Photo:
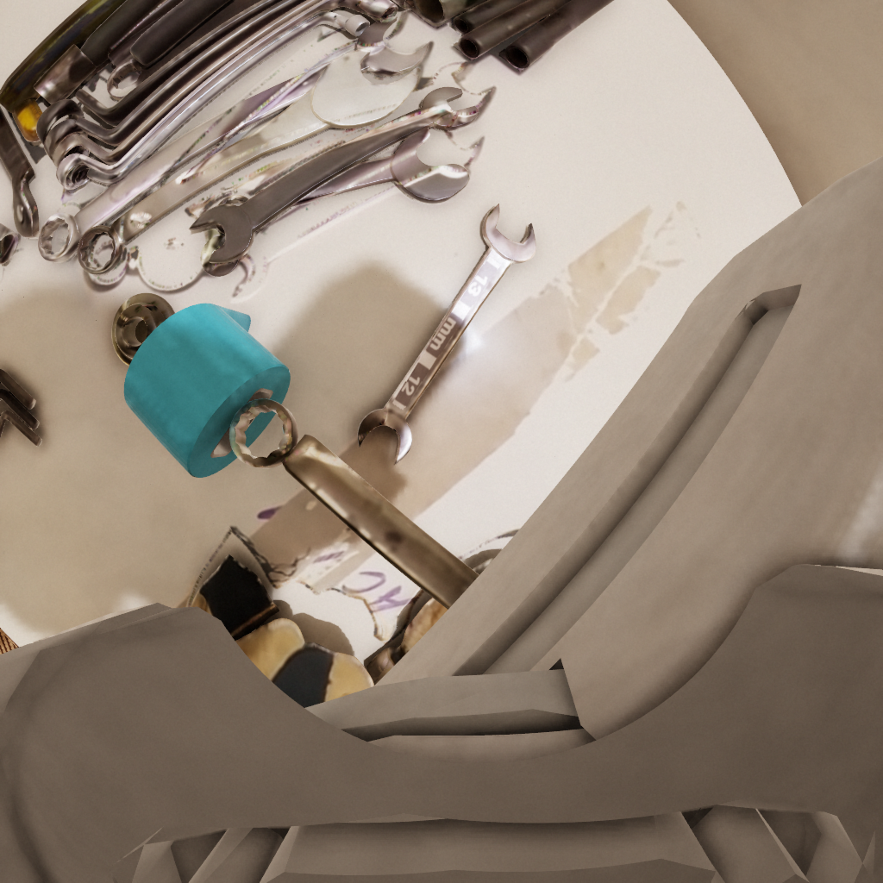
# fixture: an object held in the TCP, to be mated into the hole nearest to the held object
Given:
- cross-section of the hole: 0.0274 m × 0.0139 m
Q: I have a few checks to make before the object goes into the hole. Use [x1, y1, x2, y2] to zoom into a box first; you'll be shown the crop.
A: [130, 320, 400, 590]
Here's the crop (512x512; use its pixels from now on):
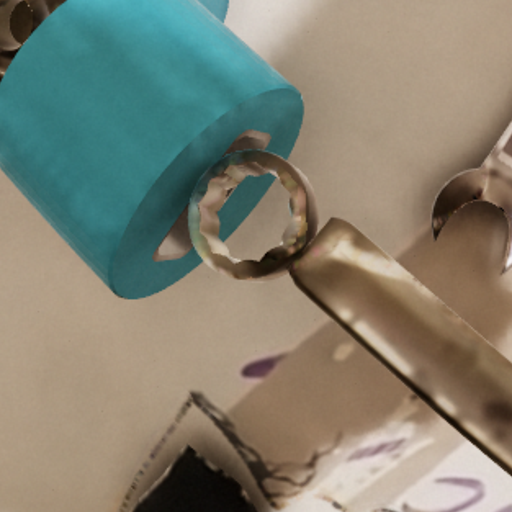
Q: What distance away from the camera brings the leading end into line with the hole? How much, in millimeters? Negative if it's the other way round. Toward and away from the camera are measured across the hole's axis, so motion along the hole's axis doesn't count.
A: 9.0
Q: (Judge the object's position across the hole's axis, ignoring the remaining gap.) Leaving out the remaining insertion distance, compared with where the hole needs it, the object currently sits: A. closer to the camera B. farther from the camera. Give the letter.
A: A
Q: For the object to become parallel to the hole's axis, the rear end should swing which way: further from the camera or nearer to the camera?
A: Further
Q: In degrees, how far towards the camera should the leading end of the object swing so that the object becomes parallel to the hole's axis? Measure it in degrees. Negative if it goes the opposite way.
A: 5
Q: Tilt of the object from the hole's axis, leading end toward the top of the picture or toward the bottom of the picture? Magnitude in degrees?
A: 0°
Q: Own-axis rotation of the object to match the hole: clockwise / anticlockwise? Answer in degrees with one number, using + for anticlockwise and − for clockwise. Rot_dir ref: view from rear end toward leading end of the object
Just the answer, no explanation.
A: 8
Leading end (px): (209, 176)
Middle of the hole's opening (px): (211, 196)
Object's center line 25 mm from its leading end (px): (310, 269)
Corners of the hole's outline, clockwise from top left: (240, 134), (269, 141), (187, 252), (153, 256)
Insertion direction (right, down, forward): [-0.77, -0.64, -0.01]
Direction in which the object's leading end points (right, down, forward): [-0.78, -0.62, 0.06]
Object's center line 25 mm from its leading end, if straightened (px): (311, 271)
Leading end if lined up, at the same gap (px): (213, 198)
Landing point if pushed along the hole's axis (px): (207, 175)
